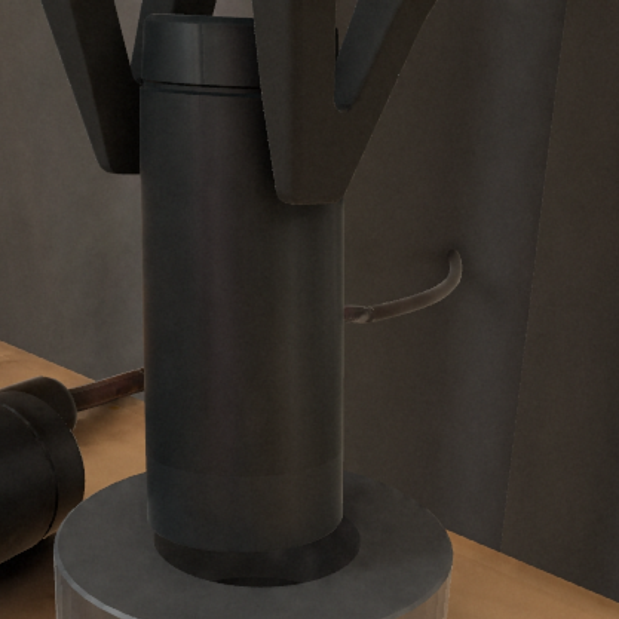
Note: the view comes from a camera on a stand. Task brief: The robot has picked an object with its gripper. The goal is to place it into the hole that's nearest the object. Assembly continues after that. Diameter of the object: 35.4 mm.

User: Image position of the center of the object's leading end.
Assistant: [246, 516]
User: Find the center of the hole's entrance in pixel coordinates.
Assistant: [258, 536]
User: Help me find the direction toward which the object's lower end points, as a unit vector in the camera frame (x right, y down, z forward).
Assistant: [-0.04, 0.95, 0.32]
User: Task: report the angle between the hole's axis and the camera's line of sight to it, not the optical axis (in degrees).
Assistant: 63
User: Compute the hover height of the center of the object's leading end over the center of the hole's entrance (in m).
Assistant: 0.004
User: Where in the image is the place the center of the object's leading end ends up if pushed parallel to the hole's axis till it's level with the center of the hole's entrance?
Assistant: [245, 537]
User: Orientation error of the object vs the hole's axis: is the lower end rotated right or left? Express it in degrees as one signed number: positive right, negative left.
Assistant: 2
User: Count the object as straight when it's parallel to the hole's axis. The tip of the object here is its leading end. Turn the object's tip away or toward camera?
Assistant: away
